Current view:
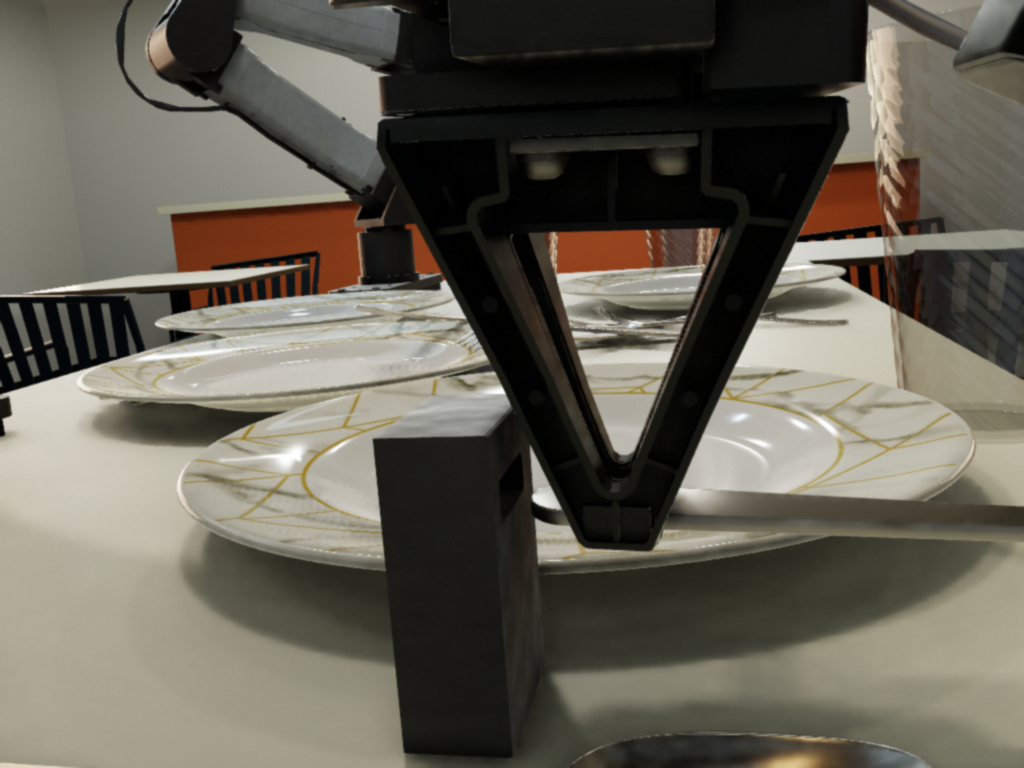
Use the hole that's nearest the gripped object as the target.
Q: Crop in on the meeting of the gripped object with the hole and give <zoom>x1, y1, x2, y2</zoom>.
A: <zoom>470, 240, 880, 650</zoom>
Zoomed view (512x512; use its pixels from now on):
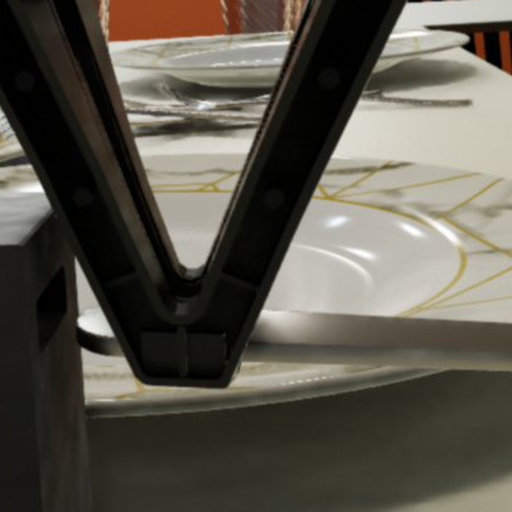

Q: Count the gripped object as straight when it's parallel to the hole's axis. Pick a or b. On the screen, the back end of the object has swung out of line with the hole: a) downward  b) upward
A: a

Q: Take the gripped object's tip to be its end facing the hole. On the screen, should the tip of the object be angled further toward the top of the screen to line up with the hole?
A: No

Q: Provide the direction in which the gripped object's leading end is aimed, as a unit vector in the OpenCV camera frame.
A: [-0.98, -0.02, 0.19]

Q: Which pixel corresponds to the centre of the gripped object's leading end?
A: [77, 327]

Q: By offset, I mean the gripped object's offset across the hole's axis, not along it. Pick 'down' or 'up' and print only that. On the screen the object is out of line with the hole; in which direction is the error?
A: down

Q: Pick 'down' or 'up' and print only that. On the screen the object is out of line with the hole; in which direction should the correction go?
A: up

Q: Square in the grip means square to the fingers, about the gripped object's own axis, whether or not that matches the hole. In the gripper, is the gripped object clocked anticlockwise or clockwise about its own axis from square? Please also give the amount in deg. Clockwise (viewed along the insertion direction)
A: 1° clockwise

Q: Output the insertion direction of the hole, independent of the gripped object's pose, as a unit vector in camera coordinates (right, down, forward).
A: [-0.98, 0.03, 0.20]

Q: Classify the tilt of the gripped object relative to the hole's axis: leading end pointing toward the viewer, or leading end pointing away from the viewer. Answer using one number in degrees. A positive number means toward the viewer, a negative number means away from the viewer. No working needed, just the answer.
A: 1

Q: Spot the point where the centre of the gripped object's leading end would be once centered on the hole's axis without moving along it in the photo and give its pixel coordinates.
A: [73, 306]

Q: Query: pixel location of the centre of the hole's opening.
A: [52, 306]

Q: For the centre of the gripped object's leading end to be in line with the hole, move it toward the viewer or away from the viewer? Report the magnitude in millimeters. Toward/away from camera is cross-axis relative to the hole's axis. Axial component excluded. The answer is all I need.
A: 2.9 mm toward

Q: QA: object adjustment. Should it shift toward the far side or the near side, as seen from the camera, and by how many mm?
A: Near side, 2.9 mm

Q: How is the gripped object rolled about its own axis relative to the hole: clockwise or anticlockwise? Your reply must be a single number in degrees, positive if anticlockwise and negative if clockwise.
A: 3

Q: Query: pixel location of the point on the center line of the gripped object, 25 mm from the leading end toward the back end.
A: [243, 333]

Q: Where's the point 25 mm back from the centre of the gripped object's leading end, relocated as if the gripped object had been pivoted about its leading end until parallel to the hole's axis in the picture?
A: [243, 325]

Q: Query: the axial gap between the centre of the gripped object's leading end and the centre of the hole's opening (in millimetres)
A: 3.1

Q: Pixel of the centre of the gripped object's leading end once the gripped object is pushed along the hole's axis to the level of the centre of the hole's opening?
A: [56, 327]
